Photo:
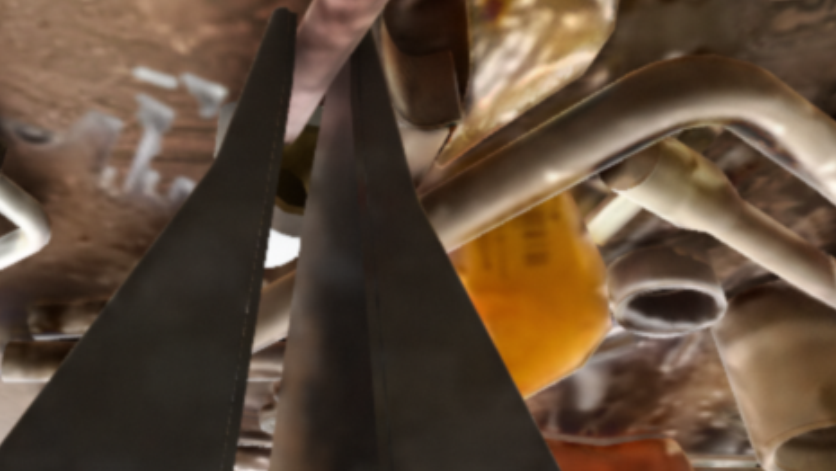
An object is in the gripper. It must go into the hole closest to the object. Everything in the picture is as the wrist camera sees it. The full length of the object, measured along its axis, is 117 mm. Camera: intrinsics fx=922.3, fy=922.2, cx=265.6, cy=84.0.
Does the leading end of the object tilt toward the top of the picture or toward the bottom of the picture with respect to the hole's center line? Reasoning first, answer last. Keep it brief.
Leading end at (276, 124)
30 mm back along its center line: (316, 52)
If it were straight, that would be at (313, 67)
The difference has a component of 15.6 px toward the top of the picture
At about 7.36 px/mm, that's 15.6 / 7.36 = 2.1 mm
Its back end leans asin(2.1 / 30) = 4° that way, so its leading end points toward the bottom of the picture
So: down
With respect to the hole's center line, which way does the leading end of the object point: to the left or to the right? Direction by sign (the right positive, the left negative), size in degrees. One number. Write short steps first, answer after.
Leading end at (276, 124)
30 mm back along its center line: (316, 52)
If it were straight, that would be at (313, 67)
The difference has a component of 3.1 px to the right
At about 7.61 px/mm, that's 3.1 / 7.61 = 0.4 mm
Its back end leans asin(0.4 / 30) = 1° that way, so its leading end points to the left
So: -1
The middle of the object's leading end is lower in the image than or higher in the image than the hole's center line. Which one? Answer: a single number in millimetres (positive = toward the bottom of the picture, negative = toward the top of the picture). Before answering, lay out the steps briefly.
Leading end at (276, 124), hole at (304, 169)
Gap along the axis ≈ 4.8 mm
Pushed straight in, it lands at (271, 131)
Its miss has a component of 36.9 px toward the top of the picture
Scale that way ≈ 5.97 px/mm
Offset = 36.9 / 5.97 = 6.2 mm
So: -6.2
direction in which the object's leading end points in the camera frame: [-0.16, 0.35, 0.92]
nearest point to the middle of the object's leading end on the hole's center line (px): (309, 163)
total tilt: 4 deg
